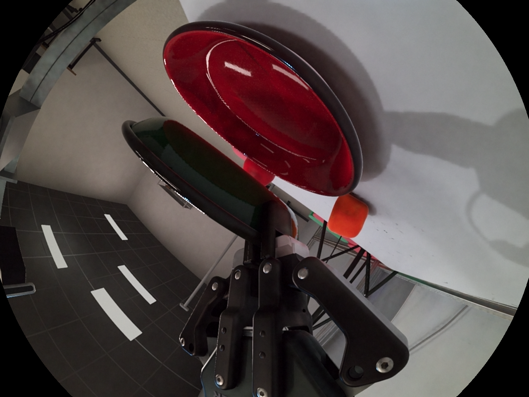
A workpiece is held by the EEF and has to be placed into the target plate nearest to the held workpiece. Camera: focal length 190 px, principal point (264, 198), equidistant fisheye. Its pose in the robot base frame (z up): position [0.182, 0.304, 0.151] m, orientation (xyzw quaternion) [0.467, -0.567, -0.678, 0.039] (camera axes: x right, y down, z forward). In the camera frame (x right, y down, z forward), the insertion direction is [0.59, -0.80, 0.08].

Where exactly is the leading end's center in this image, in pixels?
(231, 164)

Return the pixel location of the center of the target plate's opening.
(247, 128)

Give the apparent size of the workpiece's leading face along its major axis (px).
157 px

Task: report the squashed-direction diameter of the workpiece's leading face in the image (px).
6 px

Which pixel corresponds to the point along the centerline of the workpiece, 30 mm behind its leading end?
(214, 186)

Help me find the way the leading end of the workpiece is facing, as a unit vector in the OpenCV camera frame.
[0.61, -0.79, -0.01]

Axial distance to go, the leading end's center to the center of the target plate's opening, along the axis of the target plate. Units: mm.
40.4 mm

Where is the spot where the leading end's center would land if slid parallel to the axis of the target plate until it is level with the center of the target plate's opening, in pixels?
(254, 135)

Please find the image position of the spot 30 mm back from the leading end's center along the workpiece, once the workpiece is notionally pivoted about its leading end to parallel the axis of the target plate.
(214, 187)

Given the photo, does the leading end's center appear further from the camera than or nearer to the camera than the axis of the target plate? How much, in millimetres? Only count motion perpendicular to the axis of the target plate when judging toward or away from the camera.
Can't tell exactly from this view: somewhere between 4.0 mm nearer and 11.0 mm further. I'd look again from closer, or from another side.

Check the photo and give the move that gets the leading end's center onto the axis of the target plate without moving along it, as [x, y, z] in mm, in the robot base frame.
[12.5, 0.4, 0.0]

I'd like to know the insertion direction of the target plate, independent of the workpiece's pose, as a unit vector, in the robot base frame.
[0.00, 0.00, -1.00]

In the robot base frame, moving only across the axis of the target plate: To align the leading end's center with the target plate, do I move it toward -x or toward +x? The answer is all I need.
+x

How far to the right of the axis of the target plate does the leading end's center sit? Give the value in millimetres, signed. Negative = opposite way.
11.3

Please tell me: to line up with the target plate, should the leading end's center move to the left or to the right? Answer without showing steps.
left

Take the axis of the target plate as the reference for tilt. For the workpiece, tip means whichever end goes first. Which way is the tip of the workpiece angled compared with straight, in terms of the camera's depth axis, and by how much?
Toward the camera, 5°

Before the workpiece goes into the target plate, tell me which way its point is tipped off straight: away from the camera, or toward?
Toward
